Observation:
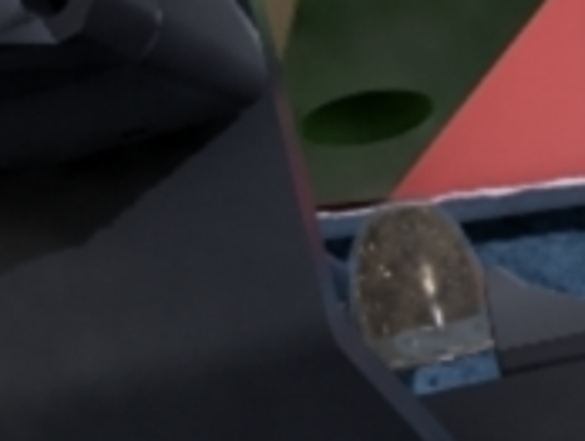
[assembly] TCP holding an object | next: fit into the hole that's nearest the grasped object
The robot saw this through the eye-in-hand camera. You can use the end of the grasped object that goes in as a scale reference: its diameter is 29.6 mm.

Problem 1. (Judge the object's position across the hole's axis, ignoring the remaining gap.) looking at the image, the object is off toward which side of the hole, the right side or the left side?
the right side
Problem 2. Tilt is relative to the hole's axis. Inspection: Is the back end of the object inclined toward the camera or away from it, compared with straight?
The back end is inclined 6° away from the camera.
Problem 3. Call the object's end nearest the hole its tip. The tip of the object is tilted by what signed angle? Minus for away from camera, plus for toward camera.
+6°
